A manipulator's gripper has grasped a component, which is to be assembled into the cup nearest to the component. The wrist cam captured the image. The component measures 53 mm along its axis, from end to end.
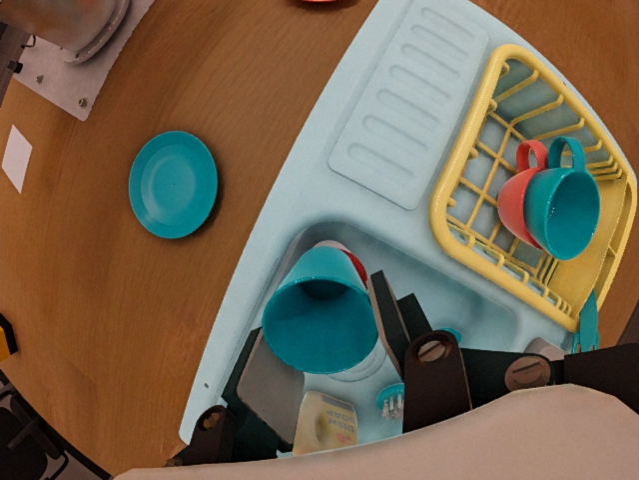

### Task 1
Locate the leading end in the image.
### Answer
[324, 274]
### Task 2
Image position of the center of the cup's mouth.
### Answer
[330, 285]
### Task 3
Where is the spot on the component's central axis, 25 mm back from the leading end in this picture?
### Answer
[323, 295]
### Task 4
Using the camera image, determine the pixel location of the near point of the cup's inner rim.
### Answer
[329, 249]
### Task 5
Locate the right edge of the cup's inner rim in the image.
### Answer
[366, 284]
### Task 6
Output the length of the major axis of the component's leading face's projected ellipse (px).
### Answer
59
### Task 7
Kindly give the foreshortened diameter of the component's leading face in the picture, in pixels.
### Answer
55
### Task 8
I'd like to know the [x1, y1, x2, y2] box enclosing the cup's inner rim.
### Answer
[294, 250, 365, 317]
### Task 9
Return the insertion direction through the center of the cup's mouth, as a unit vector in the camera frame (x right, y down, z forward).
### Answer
[0.02, -0.17, 0.98]
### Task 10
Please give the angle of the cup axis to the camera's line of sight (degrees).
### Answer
19
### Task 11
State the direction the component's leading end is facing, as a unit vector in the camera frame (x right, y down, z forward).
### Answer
[0.05, -0.26, 0.96]
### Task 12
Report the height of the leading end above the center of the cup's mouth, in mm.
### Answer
4
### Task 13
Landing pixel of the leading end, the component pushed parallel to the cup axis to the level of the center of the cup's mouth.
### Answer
[324, 272]
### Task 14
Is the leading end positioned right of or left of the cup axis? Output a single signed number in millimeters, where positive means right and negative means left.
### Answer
-3
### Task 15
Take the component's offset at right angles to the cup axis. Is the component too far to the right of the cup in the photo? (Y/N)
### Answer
N
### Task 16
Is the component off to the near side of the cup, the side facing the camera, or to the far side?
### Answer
near
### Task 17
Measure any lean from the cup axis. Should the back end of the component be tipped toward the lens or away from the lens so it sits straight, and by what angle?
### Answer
Toward the lens, 5°
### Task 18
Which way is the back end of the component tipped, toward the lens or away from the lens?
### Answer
Away from the lens
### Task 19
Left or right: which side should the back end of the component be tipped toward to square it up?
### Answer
Right
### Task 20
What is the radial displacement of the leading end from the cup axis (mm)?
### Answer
8
